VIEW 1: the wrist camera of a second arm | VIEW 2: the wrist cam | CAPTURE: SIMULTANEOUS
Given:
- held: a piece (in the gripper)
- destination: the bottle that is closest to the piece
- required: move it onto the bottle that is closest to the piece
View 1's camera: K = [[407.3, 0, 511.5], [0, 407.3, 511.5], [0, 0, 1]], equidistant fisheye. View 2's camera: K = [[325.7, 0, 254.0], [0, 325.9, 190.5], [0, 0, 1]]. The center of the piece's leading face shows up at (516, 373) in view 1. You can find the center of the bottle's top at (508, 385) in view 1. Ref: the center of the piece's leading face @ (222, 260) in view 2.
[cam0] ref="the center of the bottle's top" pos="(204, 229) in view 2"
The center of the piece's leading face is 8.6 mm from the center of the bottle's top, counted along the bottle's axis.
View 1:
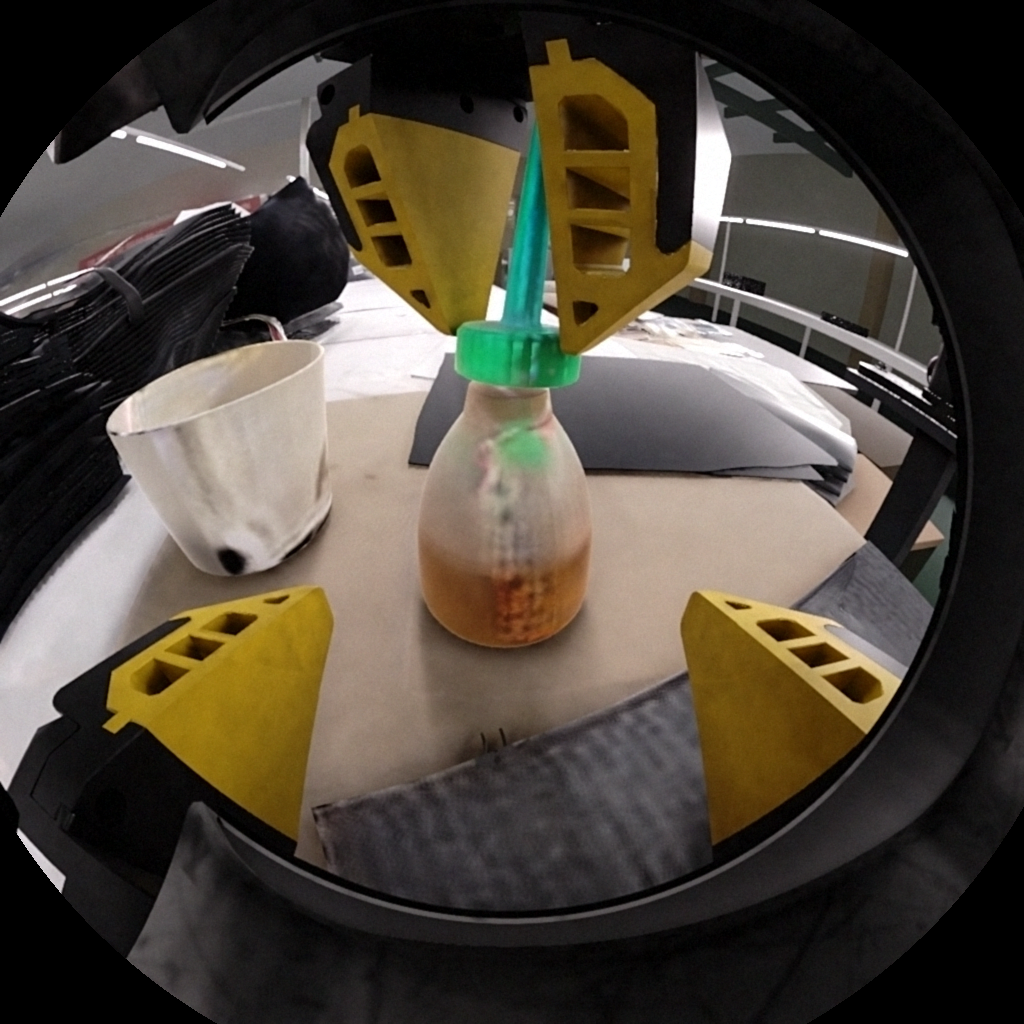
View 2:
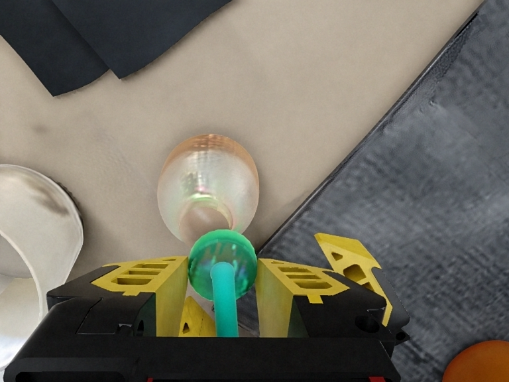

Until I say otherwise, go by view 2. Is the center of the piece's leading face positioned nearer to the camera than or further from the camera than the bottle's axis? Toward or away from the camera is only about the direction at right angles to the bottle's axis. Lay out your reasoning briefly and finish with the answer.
View 2: leading end at (222, 260), bottle at (204, 229)
View 1: leading end at (516, 373), bottle at (508, 385)
Let g be the gap along the axis, d the offset away from view 2's camera, and s the offset to the right in view 2
s ≈ 9.2 mm
In view 2 it looks 13.6 mm out along the axis: 0.43 g + 0.9 d - 0.06 s = 13.6
In view 1 it looks 3.2 mm out along the axis: 0.94 g - 0.29 d - 0.17 s = 3.2
Solving: g = 8.6 mm, d = 11.6 mm
Final answer: further

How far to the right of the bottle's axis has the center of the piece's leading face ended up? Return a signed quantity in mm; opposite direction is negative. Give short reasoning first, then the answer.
Leading end at (222, 260), bottle at (204, 229)
Gap along the axis ≈ 8.6 mm
Pushed straight on, it lands at (222, 251)
Its miss has a component of 18.7 px to the right
Scale that way ≈ 2.03 px/mm
Offset = 18.7 / 2.03 = 9.2 mm
Final answer: 9.2

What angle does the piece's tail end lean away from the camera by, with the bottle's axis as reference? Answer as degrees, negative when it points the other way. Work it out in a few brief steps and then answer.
Leading end at (222, 260)
50 mm back along its center line: (222, 326)
If it were straight, that would be at (224, 338)
The difference has a component of 11.2 px nearer to the camera
At about 2.44 px/mm, that's 11.2 / 2.44 = 4.6 mm
Its tail end leans asin(4.6 / 50) = 5° that way, so its leading end points further from the camera
Final answer: -5

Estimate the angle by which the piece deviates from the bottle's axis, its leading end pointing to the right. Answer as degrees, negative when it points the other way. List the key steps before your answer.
Leading end at (222, 260)
50 mm back along its center line: (222, 326)
If it were straight, that would be at (224, 338)
The difference has a component of 2.2 px to the left
At about 3.02 px/mm, that's 2.2 / 3.02 = 0.7 mm
Its tail end leans asin(0.7 / 50) = 1° that way, so its leading end points to the right
Final answer: 1
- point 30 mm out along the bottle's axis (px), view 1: (512, 286)
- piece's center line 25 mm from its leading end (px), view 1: (524, 277)
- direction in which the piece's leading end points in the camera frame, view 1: [-0.07, 0.84, 0.53]
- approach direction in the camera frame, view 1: [-0.04, 0.79, 0.61]
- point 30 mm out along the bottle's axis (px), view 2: (201, 262)
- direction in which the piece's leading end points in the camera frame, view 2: [-0.09, -0.23, 0.97]
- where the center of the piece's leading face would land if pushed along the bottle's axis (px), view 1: (515, 403)
